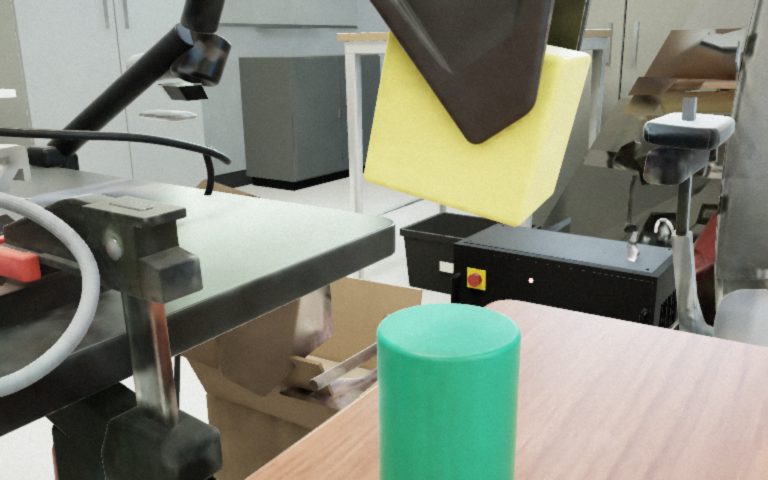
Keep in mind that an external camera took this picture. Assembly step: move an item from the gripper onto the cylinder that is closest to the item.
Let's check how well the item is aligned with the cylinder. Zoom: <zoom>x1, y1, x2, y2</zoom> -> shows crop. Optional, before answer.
<zoom>260, 100, 630, 470</zoom>
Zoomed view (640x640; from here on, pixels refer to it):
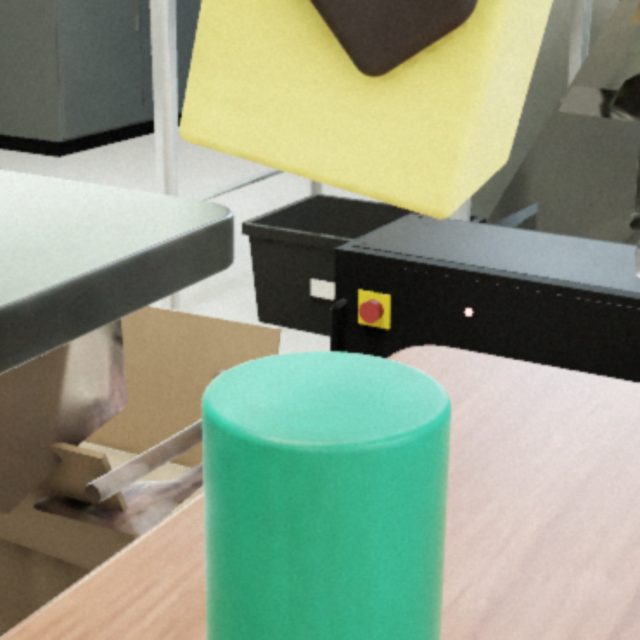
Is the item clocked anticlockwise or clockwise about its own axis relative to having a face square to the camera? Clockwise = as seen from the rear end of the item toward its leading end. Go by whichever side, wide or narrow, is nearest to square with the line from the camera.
Clockwise
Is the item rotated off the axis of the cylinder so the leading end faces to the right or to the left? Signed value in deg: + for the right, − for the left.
-11
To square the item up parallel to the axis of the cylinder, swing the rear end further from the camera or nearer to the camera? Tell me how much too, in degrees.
4° further
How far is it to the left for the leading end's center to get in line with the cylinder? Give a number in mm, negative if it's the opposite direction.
+2.4
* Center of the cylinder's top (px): (326, 392)
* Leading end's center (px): (349, 155)
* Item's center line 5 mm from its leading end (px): (359, 112)
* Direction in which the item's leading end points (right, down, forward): [-0.18, 0.92, 0.34]
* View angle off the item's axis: 75°
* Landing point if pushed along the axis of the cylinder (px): (346, 394)
